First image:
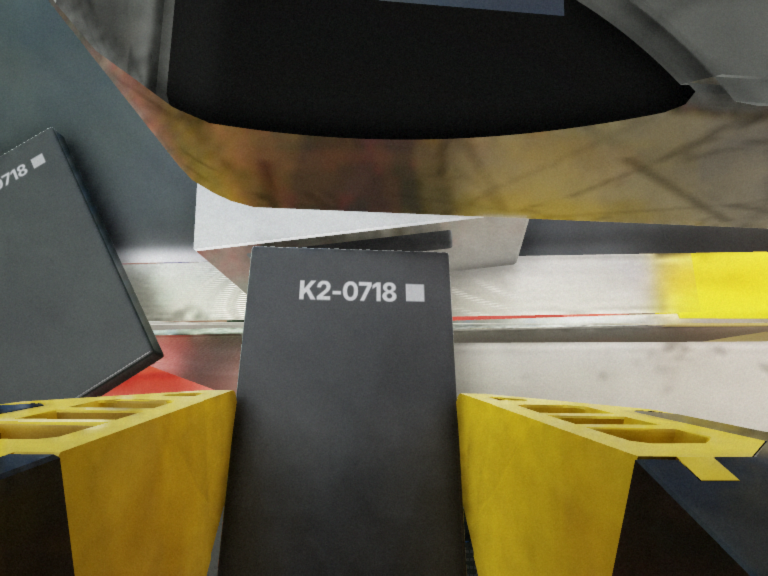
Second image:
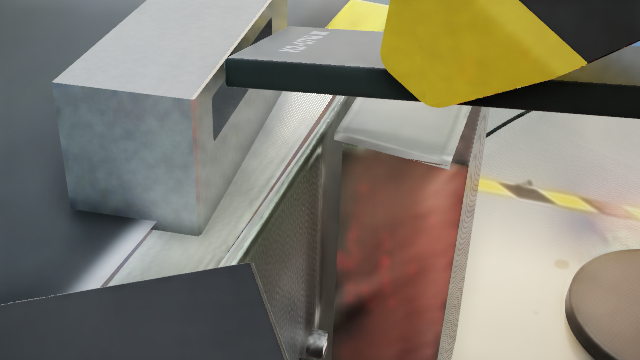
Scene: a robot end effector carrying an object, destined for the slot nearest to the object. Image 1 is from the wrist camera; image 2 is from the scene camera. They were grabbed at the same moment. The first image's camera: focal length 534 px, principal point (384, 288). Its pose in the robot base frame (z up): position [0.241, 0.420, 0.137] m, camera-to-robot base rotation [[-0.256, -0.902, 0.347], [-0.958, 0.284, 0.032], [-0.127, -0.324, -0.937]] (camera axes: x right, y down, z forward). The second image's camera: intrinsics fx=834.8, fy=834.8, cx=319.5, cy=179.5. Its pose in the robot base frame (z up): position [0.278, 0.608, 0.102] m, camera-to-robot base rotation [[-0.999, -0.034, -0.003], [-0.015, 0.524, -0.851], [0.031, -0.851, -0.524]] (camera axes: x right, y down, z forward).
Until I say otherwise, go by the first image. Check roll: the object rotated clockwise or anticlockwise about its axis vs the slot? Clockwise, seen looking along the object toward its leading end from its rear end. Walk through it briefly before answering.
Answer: Across its leading end, its midline runs from (253, 251) to (446, 257)
Matched to the slot, that would run from (258, 259) to (448, 248)
So it's rolled about 12° clockwise
Answer: Clockwise
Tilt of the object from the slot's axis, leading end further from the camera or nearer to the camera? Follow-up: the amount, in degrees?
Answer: 4 degrees further
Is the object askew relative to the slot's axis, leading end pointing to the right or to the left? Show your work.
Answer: Leading end at (351, 254)
50 mm back along its center line: (345, 485)
If it were straight, that would be at (363, 485)
The difference has a component of 17.3 px to the left
At about 5.12 px/mm, that's 17.3 / 5.12 = 3.4 mm
Its rear end leans asin(3.4 / 50) = 4° that way, so its leading end points to the right
Answer: Right
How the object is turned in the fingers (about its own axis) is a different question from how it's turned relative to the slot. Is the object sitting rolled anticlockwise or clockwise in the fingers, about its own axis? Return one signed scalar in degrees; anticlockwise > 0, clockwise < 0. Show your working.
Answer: Across its leading end, its midline runs from (253, 251) to (446, 257)
Square in the fingers, that would run from (253, 250) to (446, 257)
So it's rolled about 1° anticlockwise
Answer: +1
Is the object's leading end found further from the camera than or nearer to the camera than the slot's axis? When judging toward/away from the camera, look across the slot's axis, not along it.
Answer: Nearer
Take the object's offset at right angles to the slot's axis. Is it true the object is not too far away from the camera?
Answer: Yes
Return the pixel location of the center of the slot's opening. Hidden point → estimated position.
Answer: (350, 250)
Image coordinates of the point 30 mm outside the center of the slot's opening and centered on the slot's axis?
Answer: (357, 374)
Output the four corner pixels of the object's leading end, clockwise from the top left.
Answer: (251, 244), (449, 251), (444, 263), (255, 257)
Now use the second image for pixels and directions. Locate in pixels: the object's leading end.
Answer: (259, 53)
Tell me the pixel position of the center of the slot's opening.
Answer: (245, 73)
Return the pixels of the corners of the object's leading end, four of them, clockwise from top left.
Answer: (223, 57), (288, 25), (288, 49), (224, 87)
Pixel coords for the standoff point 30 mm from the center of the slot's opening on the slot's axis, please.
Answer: (372, 88)
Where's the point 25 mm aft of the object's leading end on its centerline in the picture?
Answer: (365, 60)
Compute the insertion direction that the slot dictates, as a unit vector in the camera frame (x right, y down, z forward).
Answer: [-0.98, -0.13, 0.16]
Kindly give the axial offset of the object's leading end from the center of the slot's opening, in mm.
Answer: 3.1
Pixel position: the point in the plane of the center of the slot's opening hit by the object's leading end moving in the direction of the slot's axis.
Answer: (246, 52)
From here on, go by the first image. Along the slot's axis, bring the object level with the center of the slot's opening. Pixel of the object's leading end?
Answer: (350, 241)
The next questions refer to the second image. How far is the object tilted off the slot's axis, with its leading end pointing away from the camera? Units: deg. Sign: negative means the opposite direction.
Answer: +5
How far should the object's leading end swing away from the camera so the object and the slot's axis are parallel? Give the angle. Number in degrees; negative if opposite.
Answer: -5
